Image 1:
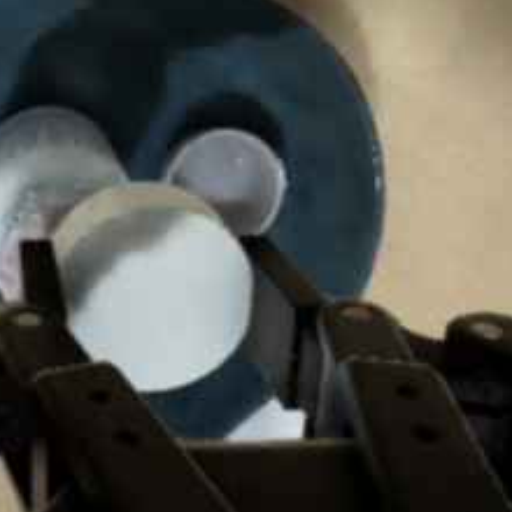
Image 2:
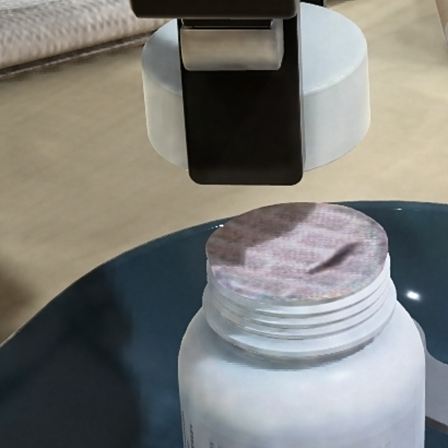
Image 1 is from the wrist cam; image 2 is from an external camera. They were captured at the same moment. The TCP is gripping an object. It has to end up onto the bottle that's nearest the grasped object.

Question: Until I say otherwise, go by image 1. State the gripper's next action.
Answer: Move the object 16.7 mm left and 3.7 mm away from the camera. Then push it straight on.
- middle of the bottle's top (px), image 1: (67, 269)
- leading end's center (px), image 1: (138, 270)
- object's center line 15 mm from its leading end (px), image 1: (151, 299)
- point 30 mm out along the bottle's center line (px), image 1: (78, 326)
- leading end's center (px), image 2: (258, 124)
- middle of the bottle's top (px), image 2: (296, 247)
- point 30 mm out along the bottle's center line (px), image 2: (291, 112)
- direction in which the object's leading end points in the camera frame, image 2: [0.05, 0.81, 0.59]
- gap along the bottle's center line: 19.1 mm
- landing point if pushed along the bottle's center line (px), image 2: (262, 207)
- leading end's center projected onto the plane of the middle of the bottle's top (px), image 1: (125, 239)

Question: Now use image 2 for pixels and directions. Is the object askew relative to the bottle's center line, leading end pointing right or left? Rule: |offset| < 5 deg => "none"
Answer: none
